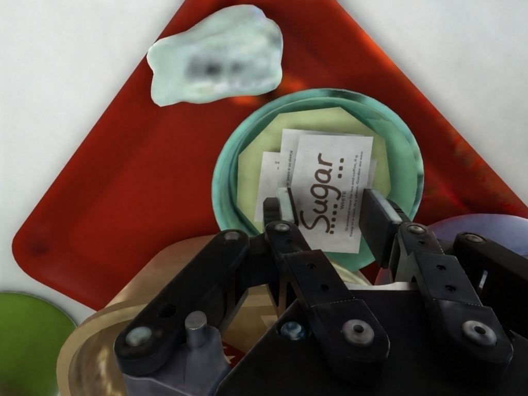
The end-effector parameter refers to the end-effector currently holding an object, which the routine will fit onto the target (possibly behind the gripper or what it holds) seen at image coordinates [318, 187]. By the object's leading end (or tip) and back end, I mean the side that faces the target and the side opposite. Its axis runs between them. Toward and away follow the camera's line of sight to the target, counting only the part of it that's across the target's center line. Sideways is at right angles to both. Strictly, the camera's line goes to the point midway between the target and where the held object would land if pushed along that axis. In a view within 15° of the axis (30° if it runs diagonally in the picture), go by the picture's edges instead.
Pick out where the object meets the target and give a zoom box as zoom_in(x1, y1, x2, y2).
zoom_in(220, 120, 410, 310)
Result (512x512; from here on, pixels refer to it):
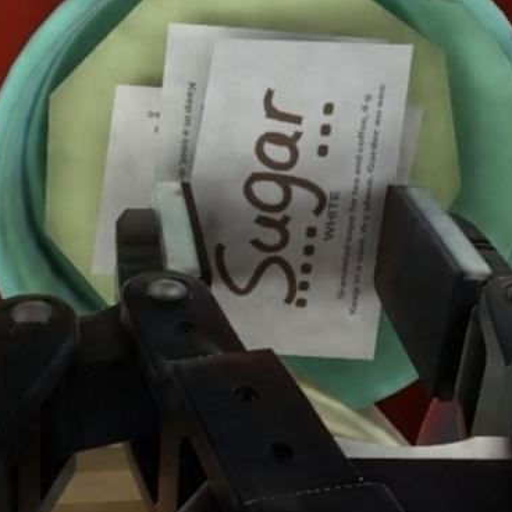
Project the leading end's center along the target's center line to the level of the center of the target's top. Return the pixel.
[277, 185]
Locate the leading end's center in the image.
[288, 212]
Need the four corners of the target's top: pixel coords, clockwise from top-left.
[193, 63], [365, 69], [327, 287], [175, 283]
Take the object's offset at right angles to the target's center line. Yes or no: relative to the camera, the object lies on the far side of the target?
Yes
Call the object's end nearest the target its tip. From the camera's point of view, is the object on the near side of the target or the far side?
The far side.
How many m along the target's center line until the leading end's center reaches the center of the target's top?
0.0114 m
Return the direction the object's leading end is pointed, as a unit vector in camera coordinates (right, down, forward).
[-0.02, -0.46, 0.89]
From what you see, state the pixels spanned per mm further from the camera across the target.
4.6
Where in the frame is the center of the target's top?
[265, 182]
